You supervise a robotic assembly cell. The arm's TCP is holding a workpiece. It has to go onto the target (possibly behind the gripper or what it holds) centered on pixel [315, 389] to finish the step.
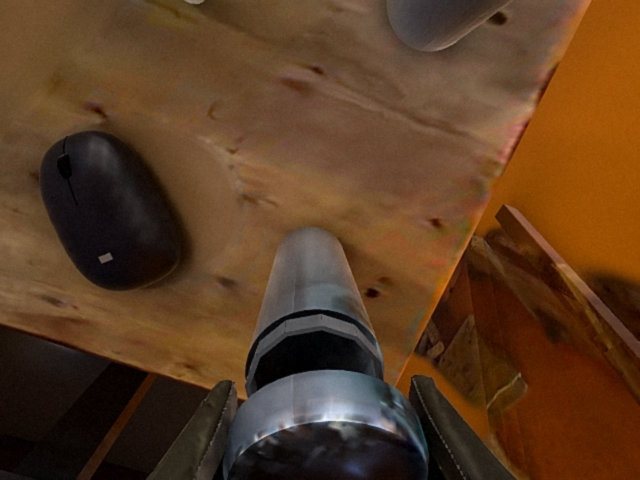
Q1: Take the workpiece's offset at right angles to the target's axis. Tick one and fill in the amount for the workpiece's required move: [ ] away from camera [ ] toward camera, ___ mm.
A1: Away from camera, 3.6 mm
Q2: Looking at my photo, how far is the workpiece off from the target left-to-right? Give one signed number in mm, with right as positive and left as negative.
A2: +1.6 mm
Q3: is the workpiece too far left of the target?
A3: no
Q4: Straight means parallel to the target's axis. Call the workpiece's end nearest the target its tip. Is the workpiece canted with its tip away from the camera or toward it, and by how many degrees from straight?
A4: Tip toward the camera, 13°
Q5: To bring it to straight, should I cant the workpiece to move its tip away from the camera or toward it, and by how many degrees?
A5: Tip away from the camera, 13°
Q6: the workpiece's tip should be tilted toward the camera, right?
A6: no
